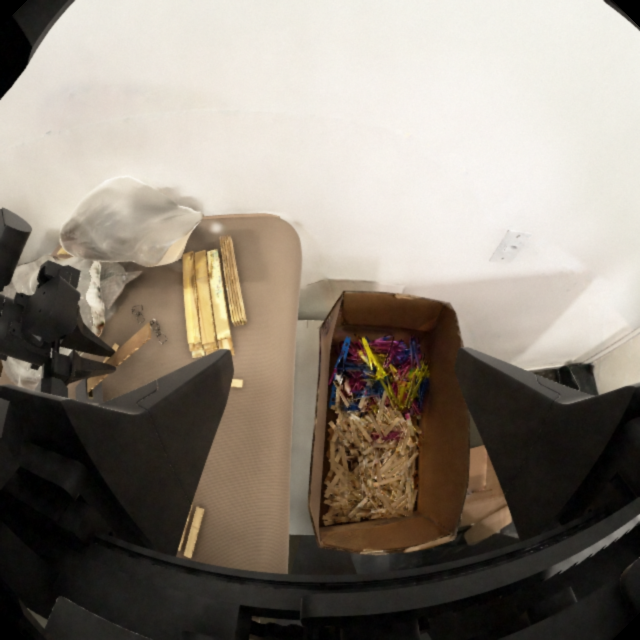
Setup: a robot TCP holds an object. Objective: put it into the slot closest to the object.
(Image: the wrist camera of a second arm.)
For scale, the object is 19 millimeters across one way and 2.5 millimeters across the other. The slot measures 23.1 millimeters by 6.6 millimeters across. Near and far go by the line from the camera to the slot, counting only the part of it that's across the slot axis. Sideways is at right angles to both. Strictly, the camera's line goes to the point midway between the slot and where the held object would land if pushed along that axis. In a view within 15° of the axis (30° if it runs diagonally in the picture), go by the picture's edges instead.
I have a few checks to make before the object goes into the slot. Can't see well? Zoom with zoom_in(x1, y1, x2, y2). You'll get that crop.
zoom_in(40, 340, 140, 440)
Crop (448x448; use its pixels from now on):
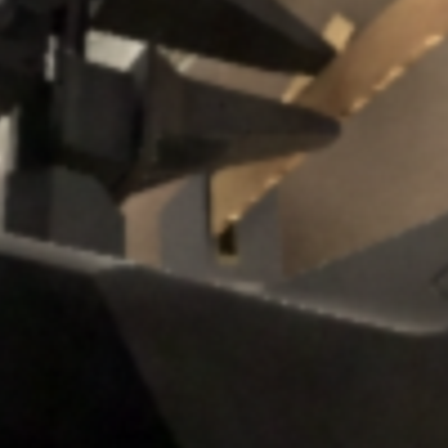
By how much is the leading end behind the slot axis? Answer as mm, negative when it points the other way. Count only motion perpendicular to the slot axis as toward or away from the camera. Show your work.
Leading end at (214, 206), slot at (225, 220)
Gap along the axis ≈ 3.1 mm
Pushed straight in, it lands at (211, 209)
Its miss has a component of 4.3 px toward the viewer
Scale that way ≈ 2.5 px/mm
Offset = 4.3 / 2.5 = 1.7 mm
So: -1.7
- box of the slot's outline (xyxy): [216, 185, 236, 256]
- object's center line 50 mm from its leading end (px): (276, 147)
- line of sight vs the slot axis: 31°
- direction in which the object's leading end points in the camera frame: [-0.84, 0.48, 0.24]
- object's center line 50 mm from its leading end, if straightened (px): (274, 148)
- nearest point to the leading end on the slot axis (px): (229, 217)
